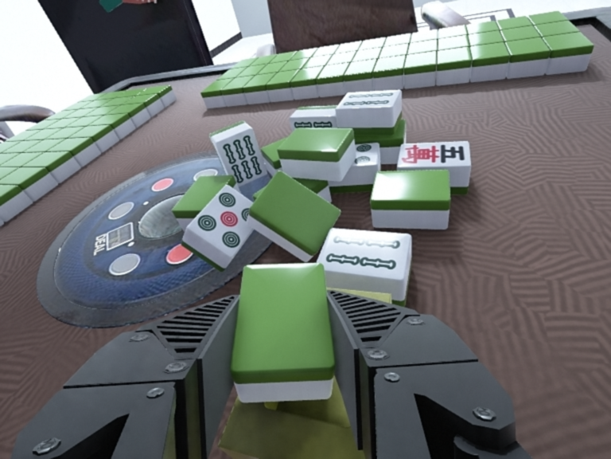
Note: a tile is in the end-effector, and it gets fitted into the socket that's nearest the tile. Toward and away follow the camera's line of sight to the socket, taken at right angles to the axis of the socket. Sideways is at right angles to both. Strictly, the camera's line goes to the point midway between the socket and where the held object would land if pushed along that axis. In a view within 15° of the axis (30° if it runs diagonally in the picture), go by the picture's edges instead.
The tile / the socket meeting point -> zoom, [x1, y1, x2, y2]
[110, 139, 430, 459]
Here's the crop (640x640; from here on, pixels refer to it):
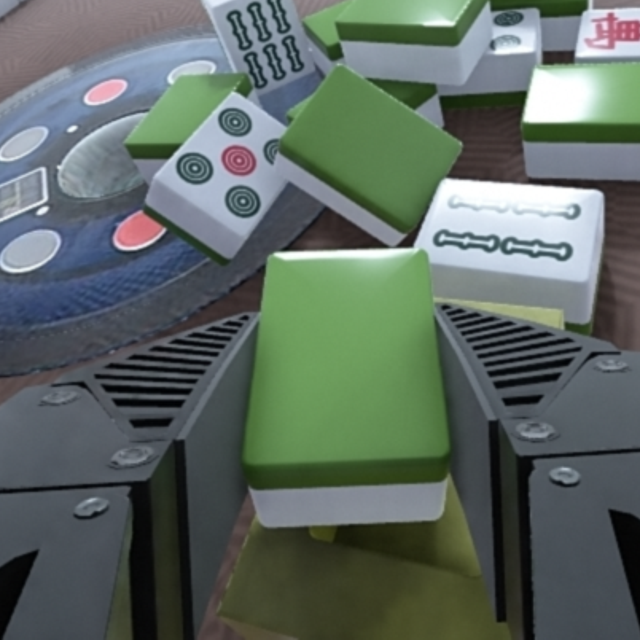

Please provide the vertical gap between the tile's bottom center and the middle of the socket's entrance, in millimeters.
7.0

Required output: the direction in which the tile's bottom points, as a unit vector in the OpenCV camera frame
[0.00, 0.76, 0.65]

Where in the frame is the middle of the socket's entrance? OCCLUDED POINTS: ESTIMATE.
(422, 433)

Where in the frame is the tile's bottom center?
(352, 408)

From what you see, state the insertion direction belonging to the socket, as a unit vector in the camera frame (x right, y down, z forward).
[0.21, 0.73, 0.65]

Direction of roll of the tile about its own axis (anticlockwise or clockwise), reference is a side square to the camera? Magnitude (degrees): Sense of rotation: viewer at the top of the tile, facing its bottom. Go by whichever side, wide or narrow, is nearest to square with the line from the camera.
4° clockwise

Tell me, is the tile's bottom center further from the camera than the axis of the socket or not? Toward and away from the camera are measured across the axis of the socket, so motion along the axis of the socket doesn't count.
Yes

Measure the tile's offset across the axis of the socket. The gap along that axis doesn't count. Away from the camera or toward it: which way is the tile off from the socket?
away

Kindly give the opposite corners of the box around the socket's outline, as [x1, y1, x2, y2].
[305, 328, 521, 579]

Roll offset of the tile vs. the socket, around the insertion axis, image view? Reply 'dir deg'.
ccw 18

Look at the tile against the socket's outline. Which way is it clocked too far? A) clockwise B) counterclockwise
B

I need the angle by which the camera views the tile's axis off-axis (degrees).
30

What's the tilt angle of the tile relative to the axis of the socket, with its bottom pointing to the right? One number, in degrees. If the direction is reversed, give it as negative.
-11

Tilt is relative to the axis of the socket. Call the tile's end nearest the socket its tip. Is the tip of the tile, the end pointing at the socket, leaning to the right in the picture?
No

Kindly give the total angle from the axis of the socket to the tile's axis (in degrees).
12
